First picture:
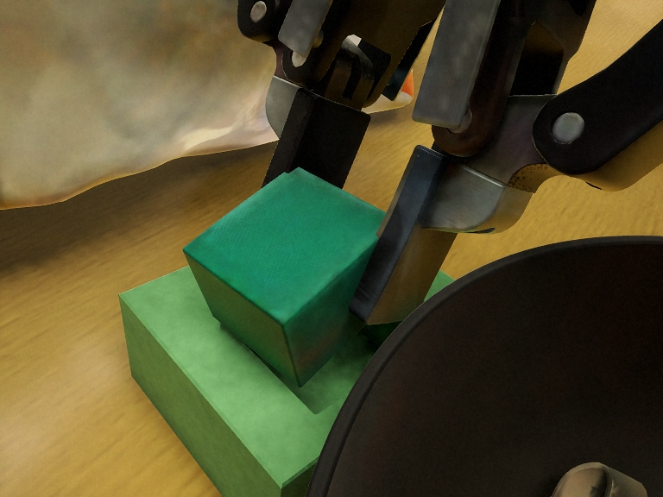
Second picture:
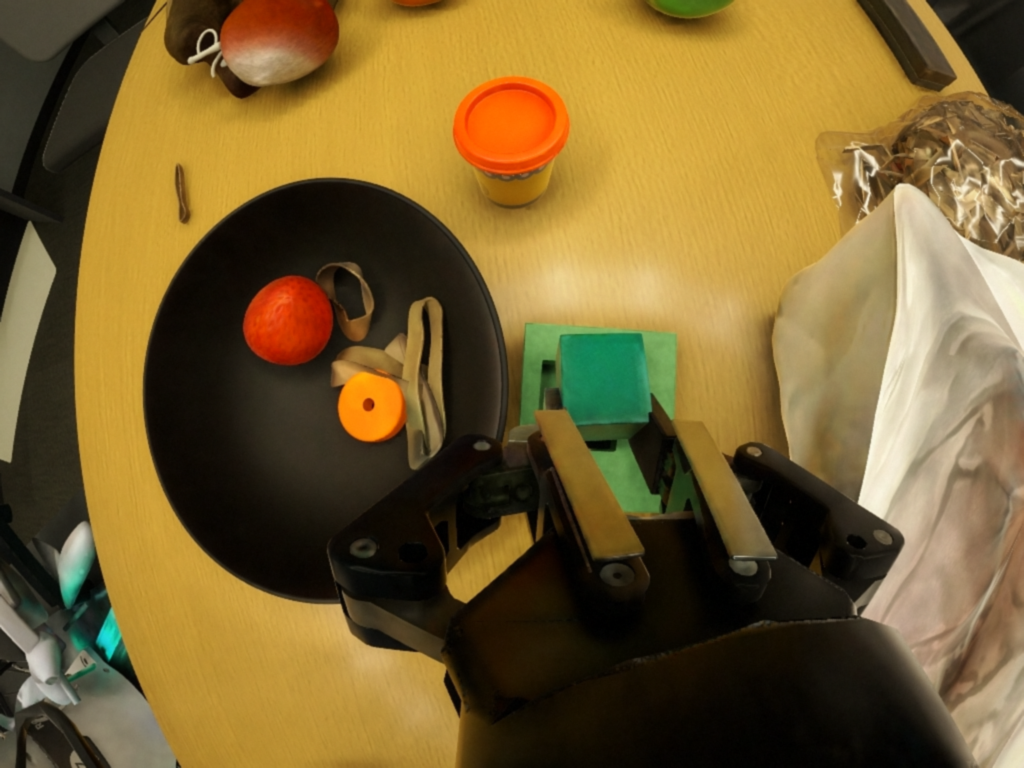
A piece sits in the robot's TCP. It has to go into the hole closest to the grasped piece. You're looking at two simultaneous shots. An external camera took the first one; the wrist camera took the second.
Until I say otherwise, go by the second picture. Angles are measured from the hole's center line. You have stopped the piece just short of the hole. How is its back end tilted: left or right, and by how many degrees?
Right, 2°
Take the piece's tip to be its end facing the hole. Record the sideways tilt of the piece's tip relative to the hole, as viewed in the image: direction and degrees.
Left, 2°
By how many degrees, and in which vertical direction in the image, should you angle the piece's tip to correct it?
16° up
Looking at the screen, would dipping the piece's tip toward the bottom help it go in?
No
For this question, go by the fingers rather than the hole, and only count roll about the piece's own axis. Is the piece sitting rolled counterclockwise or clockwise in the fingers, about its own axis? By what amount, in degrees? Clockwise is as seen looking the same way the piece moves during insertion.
counterclockwise, 3°
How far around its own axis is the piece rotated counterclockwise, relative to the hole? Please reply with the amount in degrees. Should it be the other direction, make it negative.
5
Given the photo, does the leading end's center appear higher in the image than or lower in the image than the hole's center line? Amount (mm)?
higher, 2.7 mm
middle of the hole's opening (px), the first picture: (327, 331)
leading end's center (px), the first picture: (306, 303)
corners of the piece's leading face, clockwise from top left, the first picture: (211, 316), (310, 233), (402, 290), (301, 391)
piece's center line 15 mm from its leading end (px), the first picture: (297, 262)
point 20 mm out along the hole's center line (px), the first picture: (337, 269)
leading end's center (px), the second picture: (594, 398)
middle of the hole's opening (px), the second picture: (579, 406)
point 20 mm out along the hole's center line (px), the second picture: (584, 404)
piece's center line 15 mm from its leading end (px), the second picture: (600, 386)
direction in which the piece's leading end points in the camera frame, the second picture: [0.03, 0.34, 0.94]
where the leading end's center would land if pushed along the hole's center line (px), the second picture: (592, 399)
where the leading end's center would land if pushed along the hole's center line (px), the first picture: (304, 324)
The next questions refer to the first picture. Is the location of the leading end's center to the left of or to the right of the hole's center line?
left
